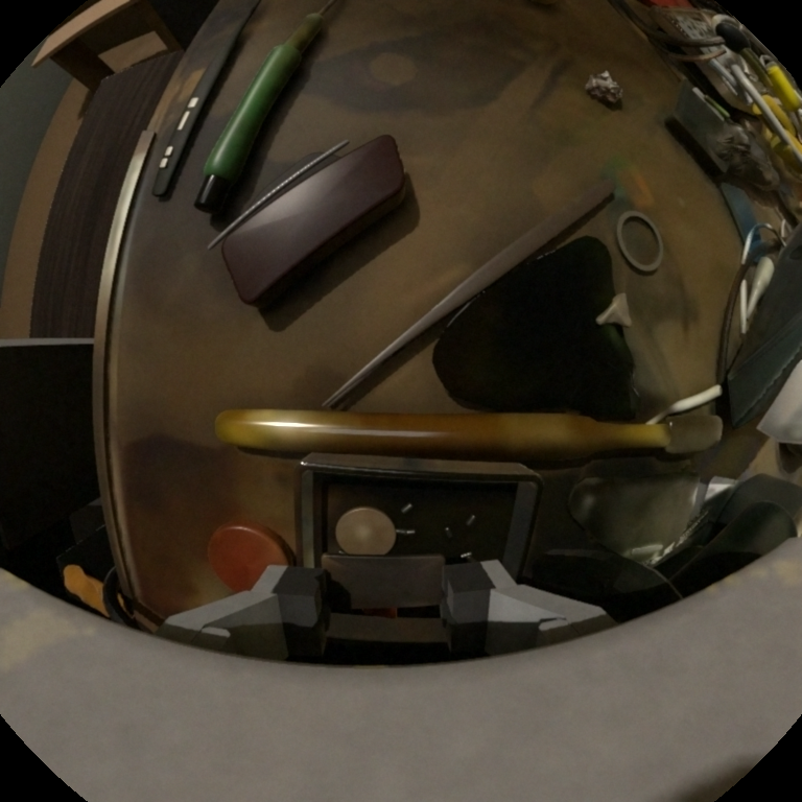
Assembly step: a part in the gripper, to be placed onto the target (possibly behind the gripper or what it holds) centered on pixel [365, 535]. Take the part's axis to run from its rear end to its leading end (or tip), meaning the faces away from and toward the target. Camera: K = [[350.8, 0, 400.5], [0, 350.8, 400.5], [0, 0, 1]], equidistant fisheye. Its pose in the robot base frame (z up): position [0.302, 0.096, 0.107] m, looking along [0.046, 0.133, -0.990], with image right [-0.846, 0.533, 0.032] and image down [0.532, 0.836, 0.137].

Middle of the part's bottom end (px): [384, 579]
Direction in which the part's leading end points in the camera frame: [-0.05, 0.00, 1.00]
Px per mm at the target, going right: 3.0
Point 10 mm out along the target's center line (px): [363, 551]
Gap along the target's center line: 27.3 mm
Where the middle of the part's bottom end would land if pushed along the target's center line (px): [385, 529]
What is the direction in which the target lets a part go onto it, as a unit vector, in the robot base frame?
[0.00, 0.00, -1.00]
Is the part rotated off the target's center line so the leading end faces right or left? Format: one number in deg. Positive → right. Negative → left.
-1
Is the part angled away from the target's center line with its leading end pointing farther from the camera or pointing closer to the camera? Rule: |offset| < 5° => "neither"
Farther
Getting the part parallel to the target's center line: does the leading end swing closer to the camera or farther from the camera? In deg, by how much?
8° closer
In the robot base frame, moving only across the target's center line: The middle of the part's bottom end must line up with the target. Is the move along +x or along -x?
+x
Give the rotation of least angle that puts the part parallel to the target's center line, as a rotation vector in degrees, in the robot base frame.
[-6, 5, 0]
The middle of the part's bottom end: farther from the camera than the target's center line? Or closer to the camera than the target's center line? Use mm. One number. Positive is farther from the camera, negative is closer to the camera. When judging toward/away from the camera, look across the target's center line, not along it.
-2.7
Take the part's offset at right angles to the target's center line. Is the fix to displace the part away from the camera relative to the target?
Yes
